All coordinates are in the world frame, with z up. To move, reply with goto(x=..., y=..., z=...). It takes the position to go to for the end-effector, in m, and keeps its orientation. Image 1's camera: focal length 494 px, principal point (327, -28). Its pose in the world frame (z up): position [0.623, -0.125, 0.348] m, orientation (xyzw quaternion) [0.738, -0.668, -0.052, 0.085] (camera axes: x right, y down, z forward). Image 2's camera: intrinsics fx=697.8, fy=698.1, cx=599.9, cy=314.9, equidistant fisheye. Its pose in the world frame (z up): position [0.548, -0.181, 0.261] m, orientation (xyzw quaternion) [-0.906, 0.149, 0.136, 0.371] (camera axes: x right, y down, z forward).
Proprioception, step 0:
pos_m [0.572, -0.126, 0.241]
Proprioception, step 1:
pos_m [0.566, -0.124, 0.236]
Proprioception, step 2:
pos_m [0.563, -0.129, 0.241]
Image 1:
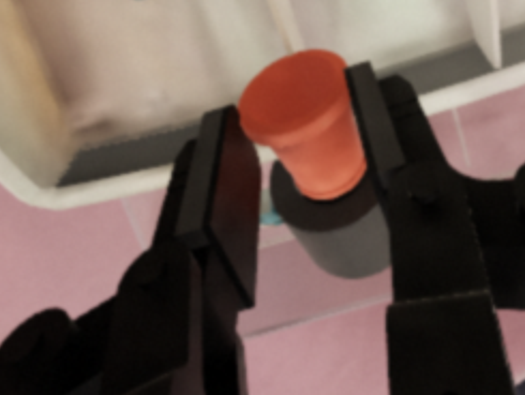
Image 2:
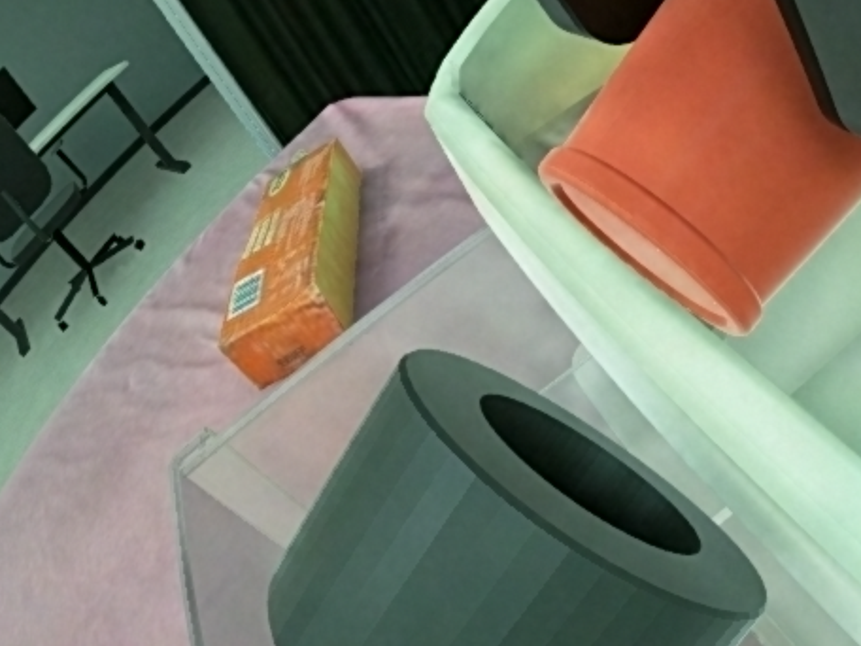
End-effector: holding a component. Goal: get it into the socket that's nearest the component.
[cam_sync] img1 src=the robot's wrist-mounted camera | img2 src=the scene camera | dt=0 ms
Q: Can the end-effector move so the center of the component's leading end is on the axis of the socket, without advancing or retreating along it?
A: goto(x=0.566, y=-0.123, z=0.226)

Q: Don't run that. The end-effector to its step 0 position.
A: goto(x=0.572, y=-0.126, z=0.241)
